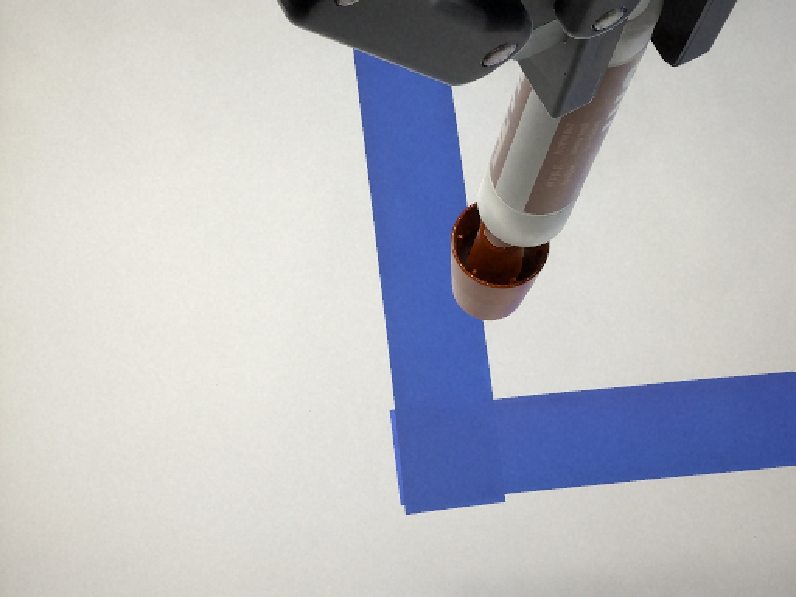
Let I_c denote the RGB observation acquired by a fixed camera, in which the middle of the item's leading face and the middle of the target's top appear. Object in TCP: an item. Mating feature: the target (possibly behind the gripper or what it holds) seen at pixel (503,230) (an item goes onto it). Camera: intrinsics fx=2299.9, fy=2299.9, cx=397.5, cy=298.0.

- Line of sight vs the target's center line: 25 deg
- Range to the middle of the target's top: 43.8 cm
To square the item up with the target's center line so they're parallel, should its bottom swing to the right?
Yes
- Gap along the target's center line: 3.4 mm
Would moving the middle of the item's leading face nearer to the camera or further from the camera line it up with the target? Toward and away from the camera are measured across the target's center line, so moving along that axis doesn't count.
Nearer
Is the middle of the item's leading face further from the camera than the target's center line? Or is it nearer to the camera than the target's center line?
Further
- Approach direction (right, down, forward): [-0.07, 0.37, 0.92]
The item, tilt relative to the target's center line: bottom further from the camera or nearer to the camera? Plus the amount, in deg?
Further, 3 deg
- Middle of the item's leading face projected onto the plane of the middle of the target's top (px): [521, 211]
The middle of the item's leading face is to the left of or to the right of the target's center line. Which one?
Right
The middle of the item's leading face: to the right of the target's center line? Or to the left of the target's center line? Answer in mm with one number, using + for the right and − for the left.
2.3
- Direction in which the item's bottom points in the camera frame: [-0.09, 0.32, 0.94]
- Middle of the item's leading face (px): [523, 203]
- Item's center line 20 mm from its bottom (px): [539, 164]
